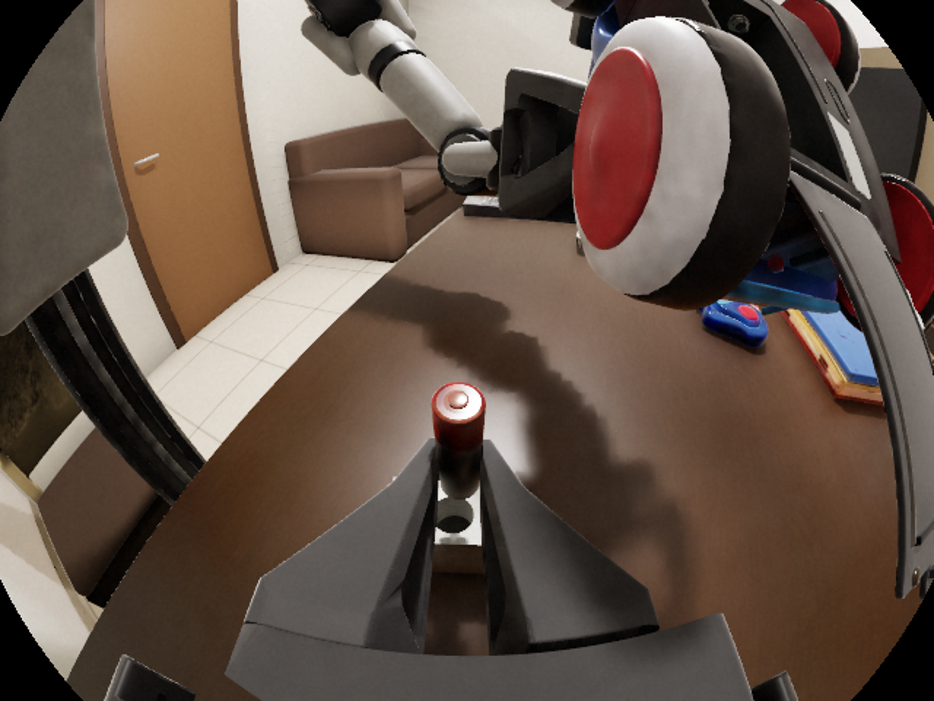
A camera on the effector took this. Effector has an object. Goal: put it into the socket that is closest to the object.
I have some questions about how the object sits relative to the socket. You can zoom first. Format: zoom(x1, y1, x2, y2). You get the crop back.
zoom(300, 360, 540, 600)
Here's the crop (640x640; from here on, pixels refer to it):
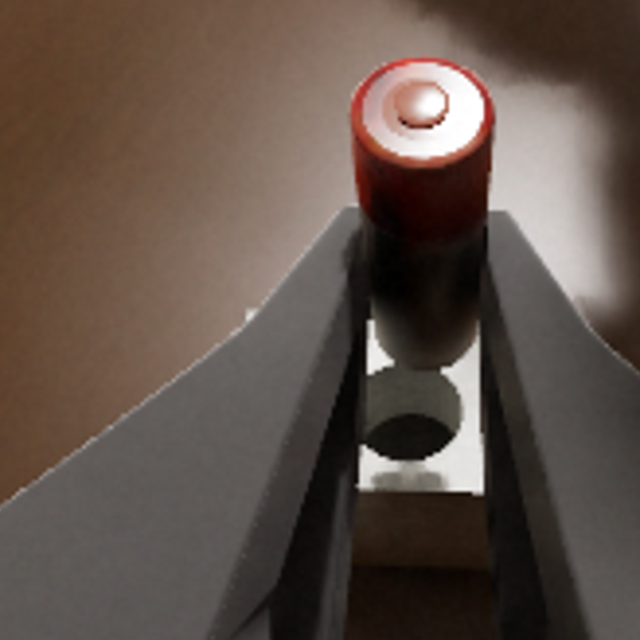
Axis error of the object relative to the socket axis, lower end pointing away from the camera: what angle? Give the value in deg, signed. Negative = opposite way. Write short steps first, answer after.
If it were straight, the object would be seen about 29° from end-on
It's seen about 25° from end-on
Its back end leans 29 - 25 = 4° closer to the camera, so its lower end points farther from the camera
=> 4
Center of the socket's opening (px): (406, 410)
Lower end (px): (425, 327)
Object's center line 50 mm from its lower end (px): (421, 102)
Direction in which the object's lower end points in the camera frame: [-0.01, 0.72, 0.69]
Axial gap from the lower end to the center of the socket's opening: 27.2 mm
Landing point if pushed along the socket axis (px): (428, 407)
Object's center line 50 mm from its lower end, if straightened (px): (415, 72)
